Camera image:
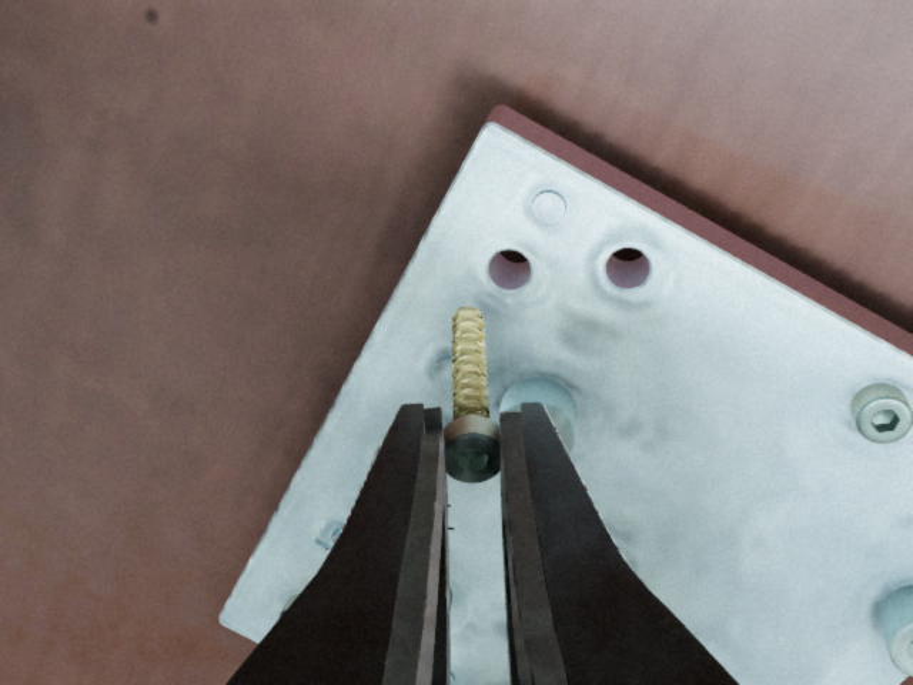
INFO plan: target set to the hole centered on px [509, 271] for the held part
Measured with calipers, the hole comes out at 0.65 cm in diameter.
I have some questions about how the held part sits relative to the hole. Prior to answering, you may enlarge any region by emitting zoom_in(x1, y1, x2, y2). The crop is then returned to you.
zoom_in(370, 190, 620, 440)
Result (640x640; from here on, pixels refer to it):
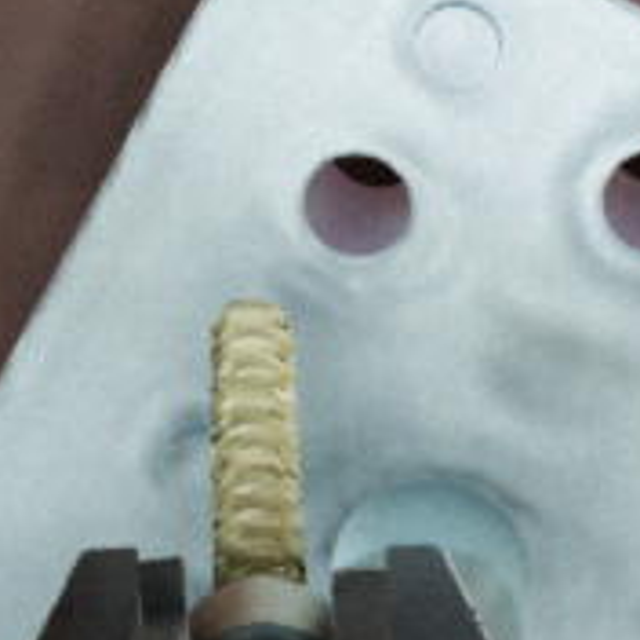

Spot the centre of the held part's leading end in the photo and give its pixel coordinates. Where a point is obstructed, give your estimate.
[250, 321]

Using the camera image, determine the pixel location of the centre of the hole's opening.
[356, 208]

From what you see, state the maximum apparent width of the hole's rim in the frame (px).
110 px

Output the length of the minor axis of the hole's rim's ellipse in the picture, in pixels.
101 px

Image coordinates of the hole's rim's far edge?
[340, 256]

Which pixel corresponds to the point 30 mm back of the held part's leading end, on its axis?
[262, 638]

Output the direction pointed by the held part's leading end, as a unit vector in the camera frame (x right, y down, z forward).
[-0.01, -0.55, 0.84]

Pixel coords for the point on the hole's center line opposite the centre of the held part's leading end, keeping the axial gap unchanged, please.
[349, 230]

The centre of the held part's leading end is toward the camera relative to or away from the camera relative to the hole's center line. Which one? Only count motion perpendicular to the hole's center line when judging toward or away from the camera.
away

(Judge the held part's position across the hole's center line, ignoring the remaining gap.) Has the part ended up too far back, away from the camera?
Yes

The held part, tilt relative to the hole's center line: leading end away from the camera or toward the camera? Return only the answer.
toward

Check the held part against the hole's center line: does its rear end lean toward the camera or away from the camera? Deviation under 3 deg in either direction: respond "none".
away

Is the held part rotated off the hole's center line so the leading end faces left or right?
left

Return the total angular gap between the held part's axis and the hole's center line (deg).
12.1 deg
